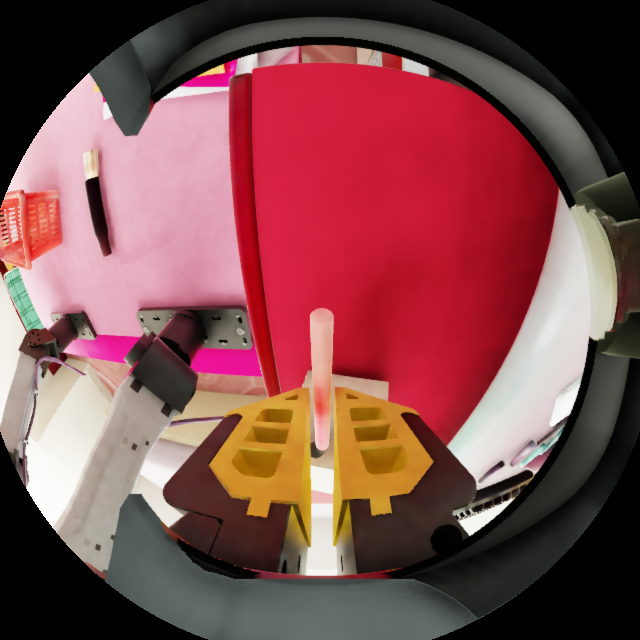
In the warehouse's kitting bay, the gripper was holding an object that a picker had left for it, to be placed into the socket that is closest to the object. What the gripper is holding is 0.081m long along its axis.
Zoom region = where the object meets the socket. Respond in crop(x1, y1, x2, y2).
crop(280, 370, 380, 470)
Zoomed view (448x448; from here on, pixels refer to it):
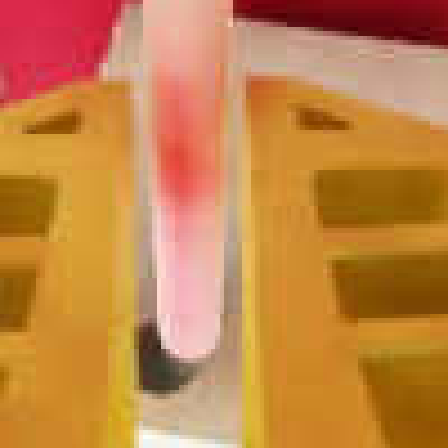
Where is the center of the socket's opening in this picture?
[159, 358]
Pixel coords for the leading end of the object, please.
[189, 334]
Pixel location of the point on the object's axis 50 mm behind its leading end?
[188, 67]
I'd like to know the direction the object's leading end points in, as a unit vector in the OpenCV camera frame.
[0.01, 0.84, 0.54]
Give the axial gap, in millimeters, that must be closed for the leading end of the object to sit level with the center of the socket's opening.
5.7 mm
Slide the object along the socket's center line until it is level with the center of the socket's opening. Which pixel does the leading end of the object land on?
[189, 353]
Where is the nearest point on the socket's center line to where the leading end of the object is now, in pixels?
[158, 339]
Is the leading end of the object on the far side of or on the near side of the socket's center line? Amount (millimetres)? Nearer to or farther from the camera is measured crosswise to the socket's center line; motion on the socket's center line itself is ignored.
far side, 0.6 mm
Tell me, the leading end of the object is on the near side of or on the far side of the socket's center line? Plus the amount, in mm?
far side, 0.6 mm
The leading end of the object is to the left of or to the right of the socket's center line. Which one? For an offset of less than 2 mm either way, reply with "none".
right
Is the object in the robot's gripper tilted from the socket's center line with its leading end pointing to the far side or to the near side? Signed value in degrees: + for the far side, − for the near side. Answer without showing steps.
-1
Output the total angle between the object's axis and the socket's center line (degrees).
1°
